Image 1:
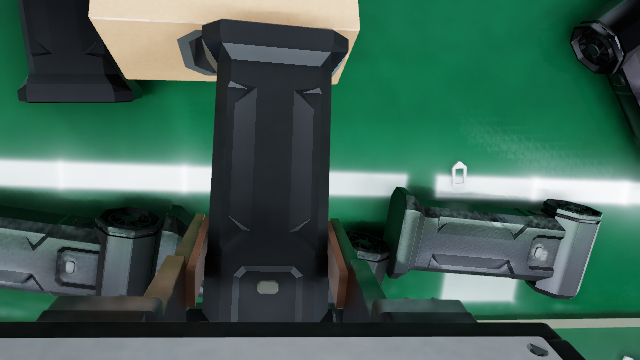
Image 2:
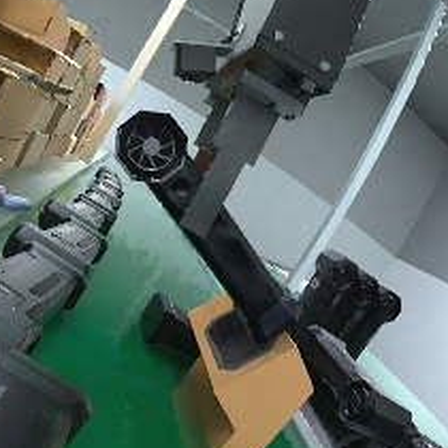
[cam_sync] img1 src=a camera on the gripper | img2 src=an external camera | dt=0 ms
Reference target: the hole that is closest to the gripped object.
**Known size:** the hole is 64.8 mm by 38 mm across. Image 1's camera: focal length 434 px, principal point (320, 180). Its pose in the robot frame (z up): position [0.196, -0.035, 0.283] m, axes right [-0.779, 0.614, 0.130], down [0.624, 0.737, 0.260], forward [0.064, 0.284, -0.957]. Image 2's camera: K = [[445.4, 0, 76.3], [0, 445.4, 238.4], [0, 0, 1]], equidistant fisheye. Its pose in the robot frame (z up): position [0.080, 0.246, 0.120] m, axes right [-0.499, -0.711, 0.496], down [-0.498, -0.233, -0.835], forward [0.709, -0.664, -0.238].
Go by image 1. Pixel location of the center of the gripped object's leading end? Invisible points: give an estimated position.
(276, 41)
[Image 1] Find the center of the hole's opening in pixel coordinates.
(258, 56)
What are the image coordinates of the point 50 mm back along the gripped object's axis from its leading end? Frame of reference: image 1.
(271, 150)
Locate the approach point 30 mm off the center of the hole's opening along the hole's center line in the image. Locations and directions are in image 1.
(259, 112)
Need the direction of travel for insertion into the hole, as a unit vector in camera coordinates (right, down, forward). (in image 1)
[-0.05, -0.97, 0.23]
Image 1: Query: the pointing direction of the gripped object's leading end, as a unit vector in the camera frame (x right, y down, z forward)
[0.03, -0.99, 0.11]
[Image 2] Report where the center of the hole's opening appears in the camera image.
(238, 333)
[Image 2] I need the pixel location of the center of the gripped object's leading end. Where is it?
(269, 314)
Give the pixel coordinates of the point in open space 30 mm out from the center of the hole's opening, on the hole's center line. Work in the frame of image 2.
(220, 299)
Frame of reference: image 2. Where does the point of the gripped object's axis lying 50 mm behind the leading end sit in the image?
(230, 256)
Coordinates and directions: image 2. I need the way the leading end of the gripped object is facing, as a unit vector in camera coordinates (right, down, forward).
[0.62, 0.78, 0.09]
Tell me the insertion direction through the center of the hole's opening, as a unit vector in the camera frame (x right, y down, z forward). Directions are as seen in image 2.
[0.52, 0.84, 0.17]
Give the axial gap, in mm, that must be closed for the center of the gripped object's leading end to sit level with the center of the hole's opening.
5.6 mm
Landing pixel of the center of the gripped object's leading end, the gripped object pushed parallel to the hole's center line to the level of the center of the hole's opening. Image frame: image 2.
(272, 321)
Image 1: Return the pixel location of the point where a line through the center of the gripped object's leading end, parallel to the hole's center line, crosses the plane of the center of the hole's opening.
(275, 30)
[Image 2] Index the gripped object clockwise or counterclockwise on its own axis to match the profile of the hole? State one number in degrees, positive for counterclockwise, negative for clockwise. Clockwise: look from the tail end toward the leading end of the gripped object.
0
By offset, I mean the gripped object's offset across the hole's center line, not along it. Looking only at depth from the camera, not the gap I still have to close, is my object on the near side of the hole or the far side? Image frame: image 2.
It's on the near side.
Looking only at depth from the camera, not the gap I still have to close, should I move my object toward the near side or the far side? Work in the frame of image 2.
Toward the far side.
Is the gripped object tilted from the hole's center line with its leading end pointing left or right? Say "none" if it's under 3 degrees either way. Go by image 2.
Right
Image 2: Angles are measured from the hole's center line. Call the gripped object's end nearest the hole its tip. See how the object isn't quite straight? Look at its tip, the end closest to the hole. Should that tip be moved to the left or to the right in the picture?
Left
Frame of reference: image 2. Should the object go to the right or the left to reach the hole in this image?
The left
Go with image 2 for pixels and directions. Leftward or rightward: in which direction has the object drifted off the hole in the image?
Rightward
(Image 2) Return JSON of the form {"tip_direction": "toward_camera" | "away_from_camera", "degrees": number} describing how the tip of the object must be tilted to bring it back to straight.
{"tip_direction": "away_from_camera", "degrees": 3}
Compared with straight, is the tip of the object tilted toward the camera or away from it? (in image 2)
The tip is tilted 3° toward the camera.
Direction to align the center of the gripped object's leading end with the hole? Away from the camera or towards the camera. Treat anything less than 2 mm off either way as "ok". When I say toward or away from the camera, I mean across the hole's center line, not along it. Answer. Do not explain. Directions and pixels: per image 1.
Away
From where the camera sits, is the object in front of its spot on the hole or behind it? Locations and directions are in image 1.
in front
